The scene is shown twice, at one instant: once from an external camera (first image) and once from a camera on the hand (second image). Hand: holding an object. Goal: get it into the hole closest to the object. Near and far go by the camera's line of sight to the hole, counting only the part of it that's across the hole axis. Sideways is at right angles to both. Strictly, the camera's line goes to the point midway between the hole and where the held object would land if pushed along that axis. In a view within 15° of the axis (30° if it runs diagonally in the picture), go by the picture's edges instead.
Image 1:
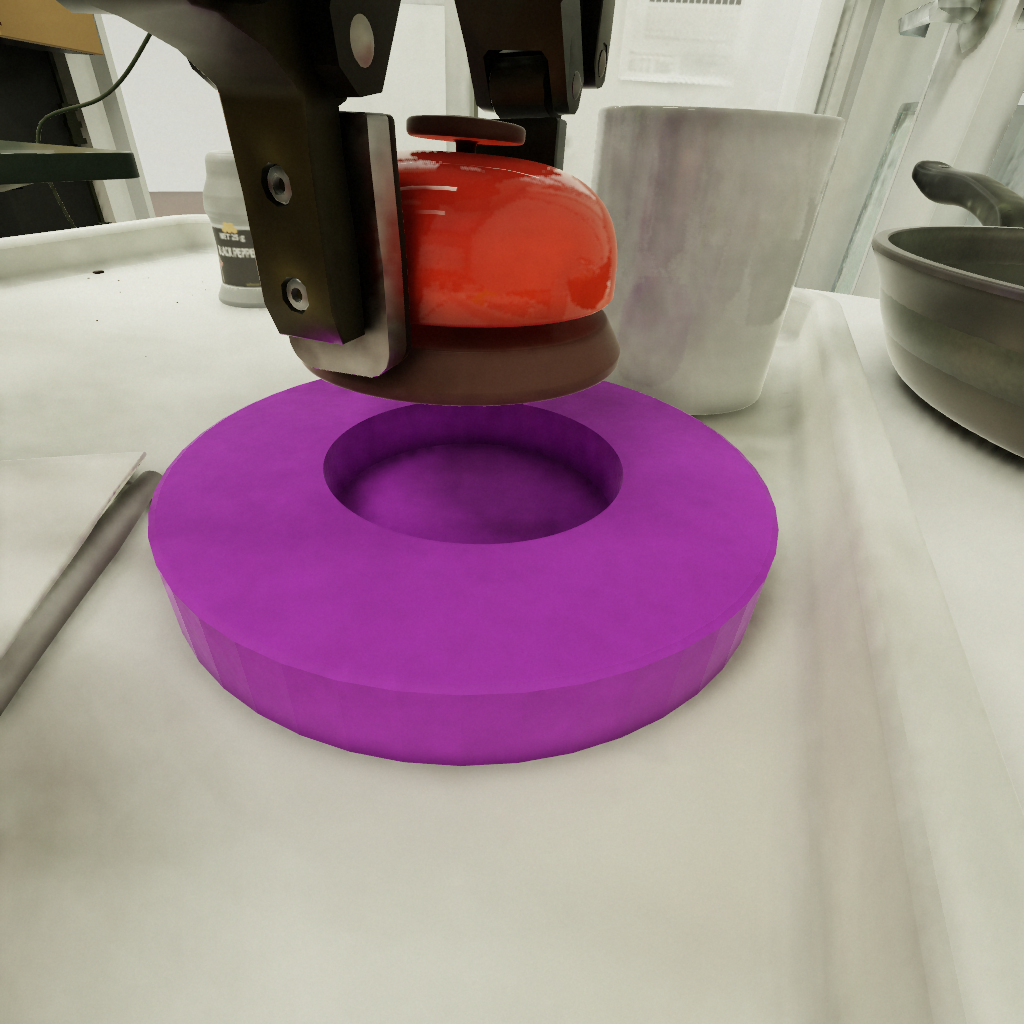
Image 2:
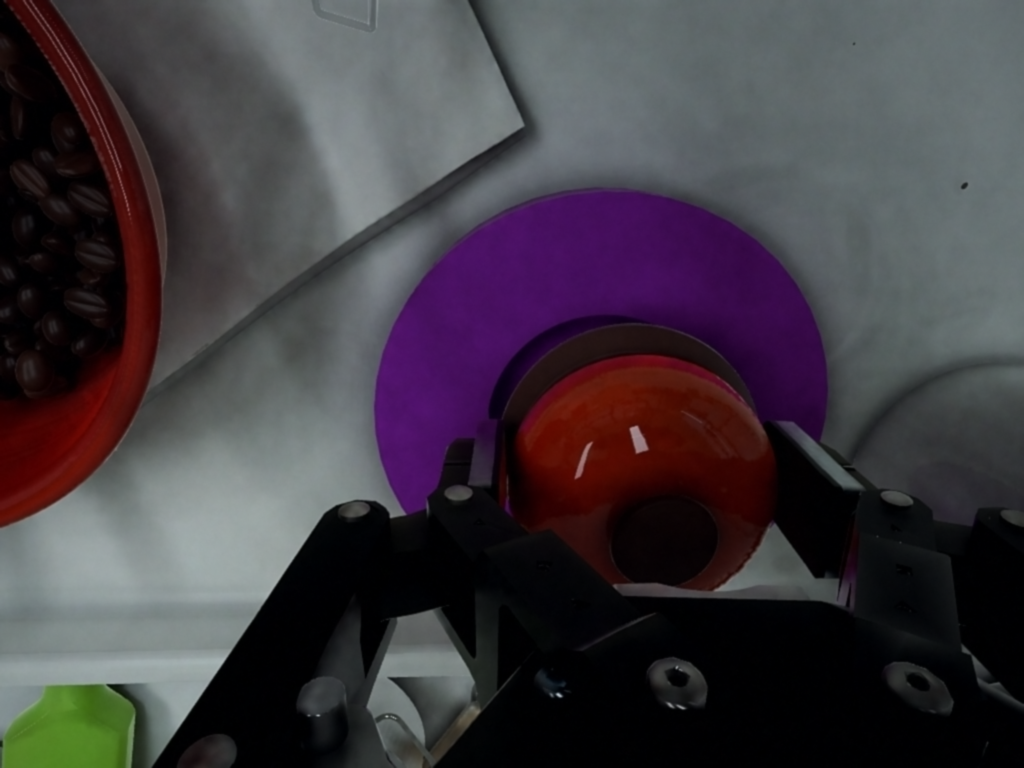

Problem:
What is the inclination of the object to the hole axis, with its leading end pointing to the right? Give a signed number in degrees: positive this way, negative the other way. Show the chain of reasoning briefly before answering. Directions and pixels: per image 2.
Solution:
Leading end at (624,448)
30 mm back along its center line: (648,507)
If it were straight, that would be at (647,508)
The difference has a component of 1.8 px to the right
At about 4.4 px/mm, that's 1.8 / 4.4 = 0.4 mm
Its rear end leans asin(0.4 / 30) = 1° that way, so its leading end points to the left
So: -1

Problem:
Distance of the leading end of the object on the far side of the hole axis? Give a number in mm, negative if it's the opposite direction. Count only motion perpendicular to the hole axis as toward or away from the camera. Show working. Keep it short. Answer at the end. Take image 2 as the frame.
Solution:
Image 2: leading end at (624,448), hole at (599,427)
Image 1: leading end at (462,350), hole at (475,457)
Let g be the gap along the axis, d the offset away from image 2's camera, and s the offset to the right in image 2
s ≈ 4.7 mm
In image 2 it looks 7.6 mm out along the axis: 0.45 g + 0.89 d - 0.02 s = 7.6
In image 1 it looks 24.4 mm out along the axis: 0.88 g - 0.05 d + 0.47 s = 24.4
Solving: g = 25.0 mm, d = -4.0 mm
So: -4.0

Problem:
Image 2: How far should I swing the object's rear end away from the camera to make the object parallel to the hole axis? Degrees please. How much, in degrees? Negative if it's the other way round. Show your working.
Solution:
If it were straight, the object would be seen about 29° from end-on
It's seen about 29° from end-on
Its rear end leans 29 - 29 = 0°
So: 0
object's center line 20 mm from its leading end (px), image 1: (461,257)
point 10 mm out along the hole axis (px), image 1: (476,420)
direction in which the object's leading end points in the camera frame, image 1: [-0.04, 0.84, 0.54]
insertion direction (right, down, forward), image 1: [-0.05, 0.83, 0.56]
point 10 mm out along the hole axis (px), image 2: (604,441)
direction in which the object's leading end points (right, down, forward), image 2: [-0.01, -0.35, 0.94]
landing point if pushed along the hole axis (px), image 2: (610,411)
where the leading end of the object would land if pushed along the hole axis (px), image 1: (462,447)

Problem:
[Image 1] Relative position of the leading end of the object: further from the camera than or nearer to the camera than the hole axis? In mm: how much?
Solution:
5.1 mm further

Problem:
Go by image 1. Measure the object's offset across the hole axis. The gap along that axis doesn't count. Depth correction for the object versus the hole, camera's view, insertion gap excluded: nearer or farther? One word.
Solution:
nearer
